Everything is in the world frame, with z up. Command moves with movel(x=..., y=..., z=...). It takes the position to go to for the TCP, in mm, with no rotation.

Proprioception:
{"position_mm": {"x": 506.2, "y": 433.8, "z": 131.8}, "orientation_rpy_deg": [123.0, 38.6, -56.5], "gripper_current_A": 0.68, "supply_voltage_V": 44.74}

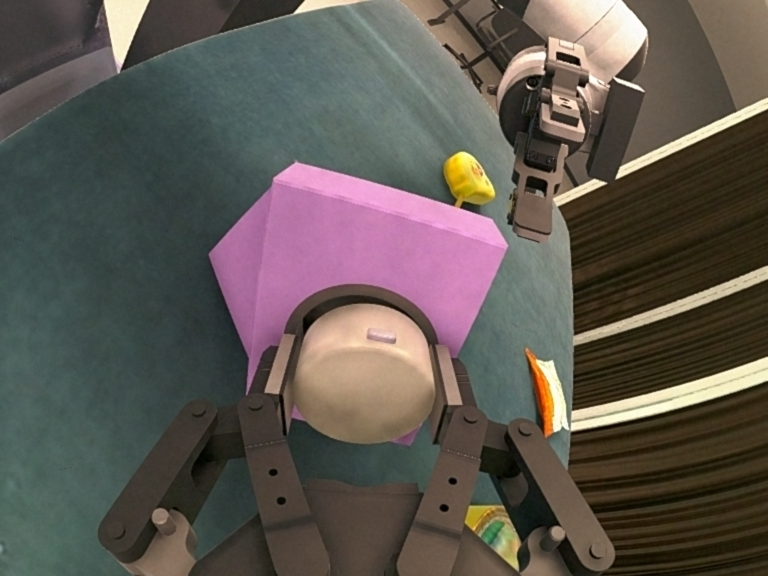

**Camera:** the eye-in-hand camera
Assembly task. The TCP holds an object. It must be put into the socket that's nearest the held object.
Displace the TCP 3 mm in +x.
movel(x=509.2, y=433.8, z=131.8)
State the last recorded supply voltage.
44.74 V
